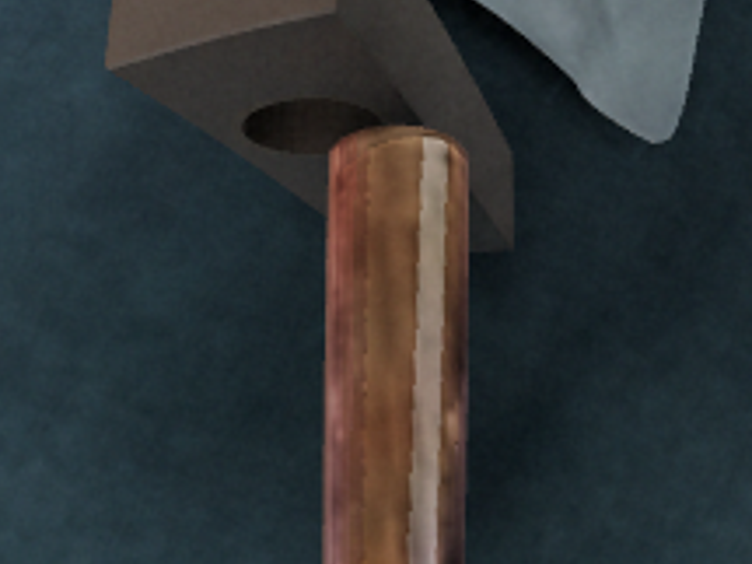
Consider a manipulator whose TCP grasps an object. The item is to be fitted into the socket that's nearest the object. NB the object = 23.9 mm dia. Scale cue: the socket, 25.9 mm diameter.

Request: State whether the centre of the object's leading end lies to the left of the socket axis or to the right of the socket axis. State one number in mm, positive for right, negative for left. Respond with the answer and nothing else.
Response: +15
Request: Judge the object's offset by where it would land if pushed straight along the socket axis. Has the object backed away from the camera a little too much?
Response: No
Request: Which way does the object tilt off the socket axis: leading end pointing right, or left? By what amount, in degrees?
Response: 0°
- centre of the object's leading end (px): (398, 148)
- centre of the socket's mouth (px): (312, 128)
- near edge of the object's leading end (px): (402, 121)
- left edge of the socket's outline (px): (242, 130)
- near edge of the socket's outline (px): (309, 98)
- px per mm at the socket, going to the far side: 2.1
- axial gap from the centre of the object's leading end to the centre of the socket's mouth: 8 mm
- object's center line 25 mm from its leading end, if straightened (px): (397, 278)
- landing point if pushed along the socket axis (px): (399, 107)
